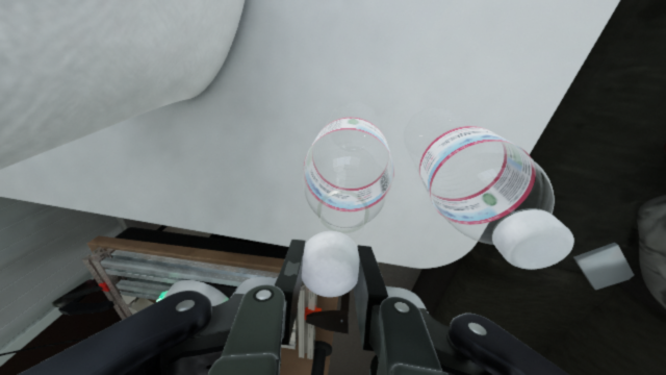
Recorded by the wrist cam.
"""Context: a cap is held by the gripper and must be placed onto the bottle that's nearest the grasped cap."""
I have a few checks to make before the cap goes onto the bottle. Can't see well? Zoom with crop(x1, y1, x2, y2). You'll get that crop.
crop(290, 190, 400, 300)
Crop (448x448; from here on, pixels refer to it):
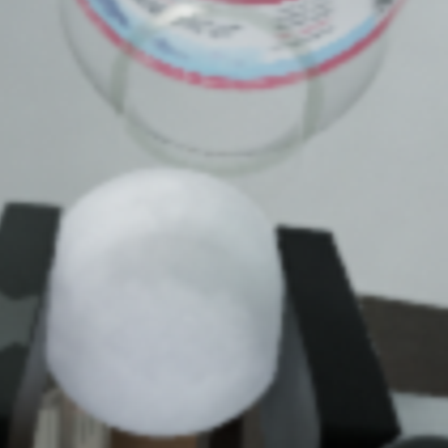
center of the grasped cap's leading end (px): [164, 277]
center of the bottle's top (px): [209, 145]
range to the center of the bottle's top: 11.2 cm
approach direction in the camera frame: [0.11, -0.49, 0.87]
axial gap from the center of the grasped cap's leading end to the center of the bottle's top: 9 mm
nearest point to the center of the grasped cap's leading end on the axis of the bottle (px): [203, 193]
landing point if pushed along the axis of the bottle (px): [172, 227]

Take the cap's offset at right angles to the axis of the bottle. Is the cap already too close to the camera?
No

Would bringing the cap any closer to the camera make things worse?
No

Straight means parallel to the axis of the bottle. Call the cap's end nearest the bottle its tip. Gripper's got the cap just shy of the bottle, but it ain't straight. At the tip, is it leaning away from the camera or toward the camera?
Away

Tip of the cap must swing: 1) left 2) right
2

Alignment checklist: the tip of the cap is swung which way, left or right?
left
